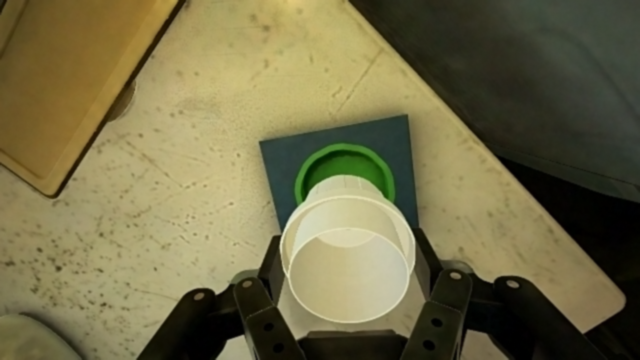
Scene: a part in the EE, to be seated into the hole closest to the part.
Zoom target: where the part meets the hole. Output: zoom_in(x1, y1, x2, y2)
zoom_in(260, 150, 460, 350)
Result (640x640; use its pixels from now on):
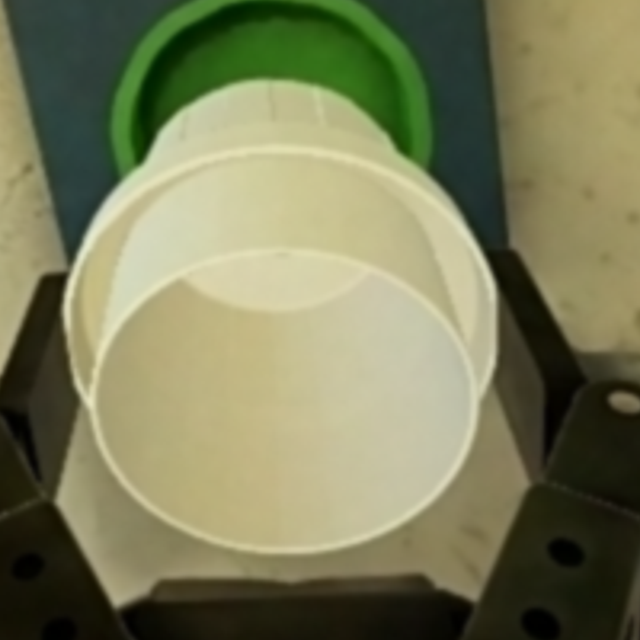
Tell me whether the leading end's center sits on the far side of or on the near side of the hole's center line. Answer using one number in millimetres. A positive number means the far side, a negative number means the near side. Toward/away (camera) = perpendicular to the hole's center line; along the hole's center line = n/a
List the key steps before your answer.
Leading end at (270, 200), hole at (269, 138)
Gap along the axis ≈ 4.9 mm
Pushed straight in, it lands at (270, 192)
Its miss has a component of 53.9 px to the far side
Scale that way ≈ 4.26 px/mm
Offset = 53.9 / 4.26 = 12.7 mm
Answer: 12.7
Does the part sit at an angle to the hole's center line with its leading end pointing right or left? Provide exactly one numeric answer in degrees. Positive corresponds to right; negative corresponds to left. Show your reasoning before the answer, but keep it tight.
Leading end at (270, 200)
50 mm back along its center line: (278, 350)
If it were straight, that would be at (274, 321)
The difference has a component of 2.2 px right
At about 6.13 px/mm, that's 2.2 / 6.13 = 0.4 mm
Its back end leans asin(0.4 / 50) = 0° that way
Answer: 0
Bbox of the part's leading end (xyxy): [137, 77, 404, 310]
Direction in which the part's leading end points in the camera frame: [0.06, -0.38, 0.92]
